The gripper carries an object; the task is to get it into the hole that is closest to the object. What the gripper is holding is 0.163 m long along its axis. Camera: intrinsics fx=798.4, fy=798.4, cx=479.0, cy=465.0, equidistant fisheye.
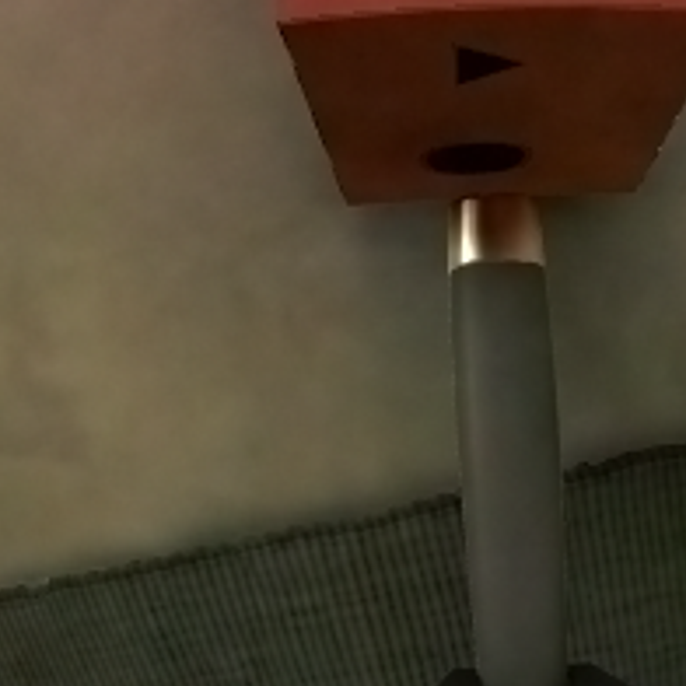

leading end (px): (492, 204)
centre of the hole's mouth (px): (475, 159)
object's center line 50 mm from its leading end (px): (513, 519)
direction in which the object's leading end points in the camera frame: [-0.05, -0.98, 0.20]
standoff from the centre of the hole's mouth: 10.1 mm
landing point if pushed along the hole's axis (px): (488, 148)

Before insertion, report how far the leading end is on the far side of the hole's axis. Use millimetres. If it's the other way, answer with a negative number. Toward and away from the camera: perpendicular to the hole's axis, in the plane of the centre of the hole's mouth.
-4.1

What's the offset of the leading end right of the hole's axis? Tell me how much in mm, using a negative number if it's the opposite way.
2.2

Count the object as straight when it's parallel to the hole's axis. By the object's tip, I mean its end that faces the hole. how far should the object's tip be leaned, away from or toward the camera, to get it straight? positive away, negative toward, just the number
-8.6°

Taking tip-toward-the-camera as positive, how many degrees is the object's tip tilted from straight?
-8.6 degrees
